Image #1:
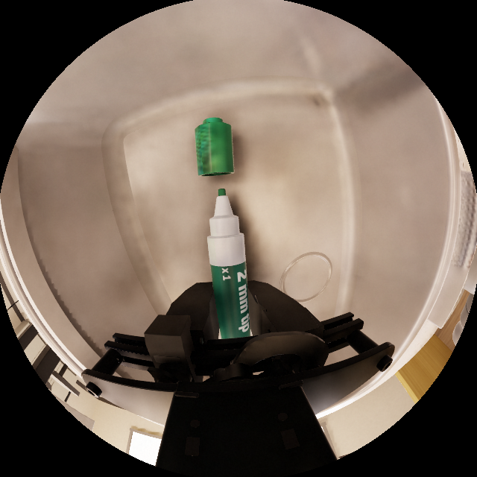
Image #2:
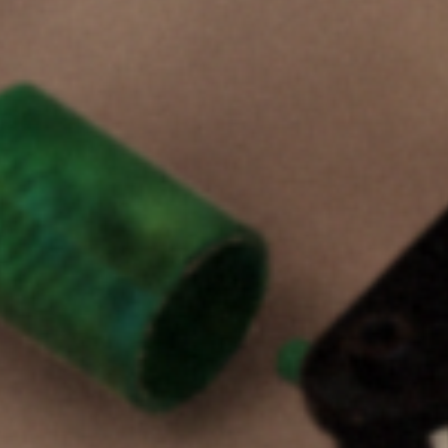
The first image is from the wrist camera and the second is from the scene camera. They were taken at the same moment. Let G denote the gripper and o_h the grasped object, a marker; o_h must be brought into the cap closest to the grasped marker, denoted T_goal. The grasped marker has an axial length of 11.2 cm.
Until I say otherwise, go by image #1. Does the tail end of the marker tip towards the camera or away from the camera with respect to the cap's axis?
towards
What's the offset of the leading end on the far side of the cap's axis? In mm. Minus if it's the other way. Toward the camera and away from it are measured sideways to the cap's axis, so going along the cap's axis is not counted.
0.2
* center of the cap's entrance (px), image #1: (216, 174)
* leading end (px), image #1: (221, 188)
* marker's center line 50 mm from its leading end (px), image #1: (230, 289)
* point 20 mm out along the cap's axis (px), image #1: (219, 216)
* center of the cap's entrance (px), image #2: (201, 322)
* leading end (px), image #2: (286, 356)
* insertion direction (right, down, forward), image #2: [-0.75, -0.48, 0.46]
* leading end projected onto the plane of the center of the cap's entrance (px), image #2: (217, 311)
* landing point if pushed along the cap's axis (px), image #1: (220, 174)
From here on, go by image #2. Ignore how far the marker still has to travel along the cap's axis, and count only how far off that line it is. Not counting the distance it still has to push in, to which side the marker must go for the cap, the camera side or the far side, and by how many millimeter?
To the camera side, 1.3 mm.
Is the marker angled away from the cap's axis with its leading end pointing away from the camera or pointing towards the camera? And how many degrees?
away, 8°
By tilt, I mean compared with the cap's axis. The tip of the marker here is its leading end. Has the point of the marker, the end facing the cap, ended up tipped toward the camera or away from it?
Away from it
